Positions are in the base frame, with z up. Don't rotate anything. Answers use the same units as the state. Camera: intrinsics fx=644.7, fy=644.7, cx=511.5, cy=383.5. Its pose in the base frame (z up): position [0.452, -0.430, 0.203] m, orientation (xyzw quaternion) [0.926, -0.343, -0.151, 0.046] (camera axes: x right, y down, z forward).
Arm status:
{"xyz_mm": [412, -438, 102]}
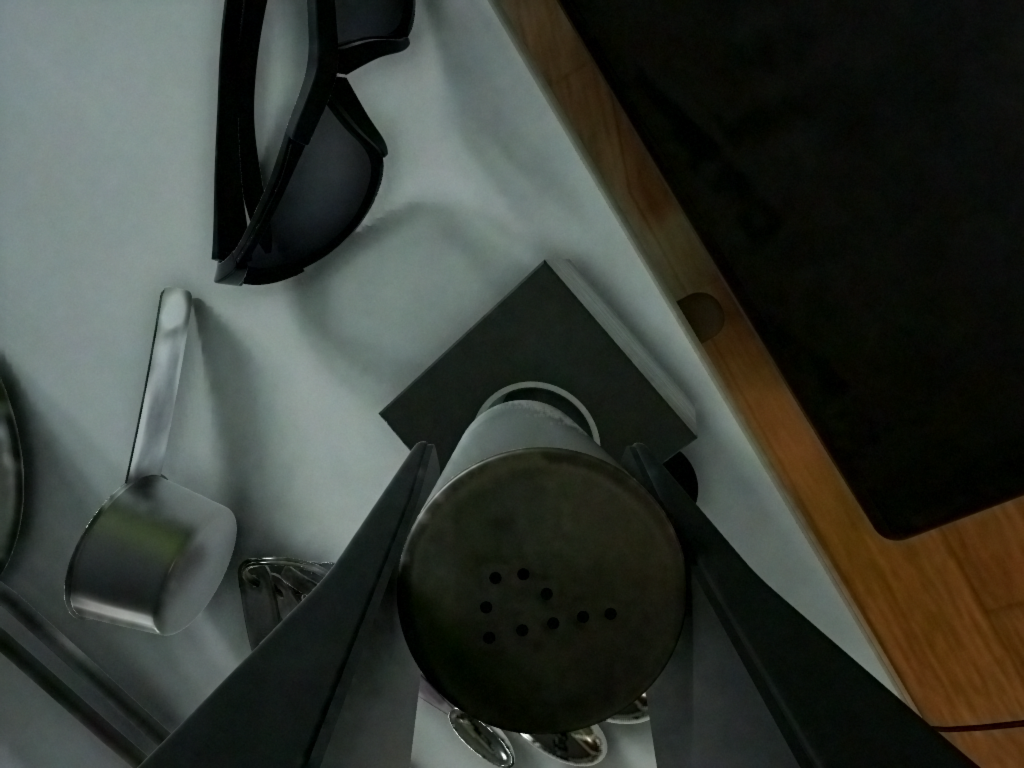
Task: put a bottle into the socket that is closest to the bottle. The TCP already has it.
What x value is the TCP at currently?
412 mm

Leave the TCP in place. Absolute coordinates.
[412, -438, 102]
